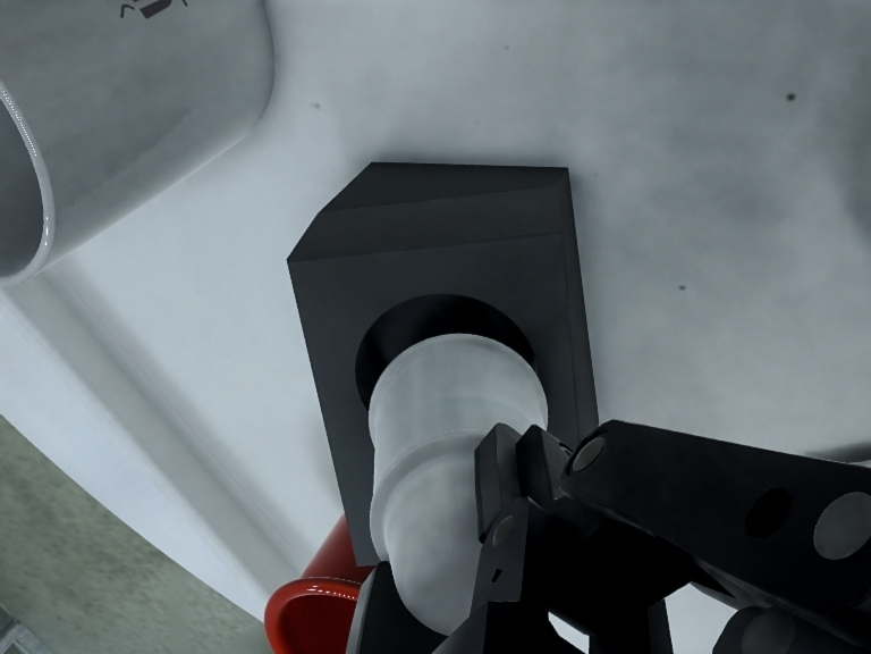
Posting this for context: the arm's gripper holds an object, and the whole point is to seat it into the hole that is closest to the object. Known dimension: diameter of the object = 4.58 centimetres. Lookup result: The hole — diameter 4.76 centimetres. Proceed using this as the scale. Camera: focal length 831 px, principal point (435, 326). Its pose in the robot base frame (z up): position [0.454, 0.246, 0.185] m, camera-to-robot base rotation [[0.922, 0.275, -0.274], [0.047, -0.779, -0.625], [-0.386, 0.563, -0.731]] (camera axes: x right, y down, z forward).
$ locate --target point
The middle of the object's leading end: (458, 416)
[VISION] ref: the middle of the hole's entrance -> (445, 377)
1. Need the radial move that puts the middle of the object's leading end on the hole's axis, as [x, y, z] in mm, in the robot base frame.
[-4.5, 7.6, -0.4]
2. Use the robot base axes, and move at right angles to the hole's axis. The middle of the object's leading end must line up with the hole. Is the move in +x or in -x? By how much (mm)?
4.5 mm -x
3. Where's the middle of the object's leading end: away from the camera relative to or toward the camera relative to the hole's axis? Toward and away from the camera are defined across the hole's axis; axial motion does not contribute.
away
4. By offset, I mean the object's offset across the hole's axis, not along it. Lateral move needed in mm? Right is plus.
-4.5 mm
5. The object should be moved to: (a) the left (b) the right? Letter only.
a
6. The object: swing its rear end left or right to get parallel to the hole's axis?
left
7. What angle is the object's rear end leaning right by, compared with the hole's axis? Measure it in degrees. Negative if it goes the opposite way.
5
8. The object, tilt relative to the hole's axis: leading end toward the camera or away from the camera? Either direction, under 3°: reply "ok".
away
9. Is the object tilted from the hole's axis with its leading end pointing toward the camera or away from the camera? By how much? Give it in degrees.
7° away
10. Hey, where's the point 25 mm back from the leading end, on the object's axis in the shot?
(462, 463)
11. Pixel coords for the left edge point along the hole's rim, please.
(355, 365)
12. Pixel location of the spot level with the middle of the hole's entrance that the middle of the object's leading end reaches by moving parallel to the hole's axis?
(459, 404)
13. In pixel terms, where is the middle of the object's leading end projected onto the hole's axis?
(443, 388)
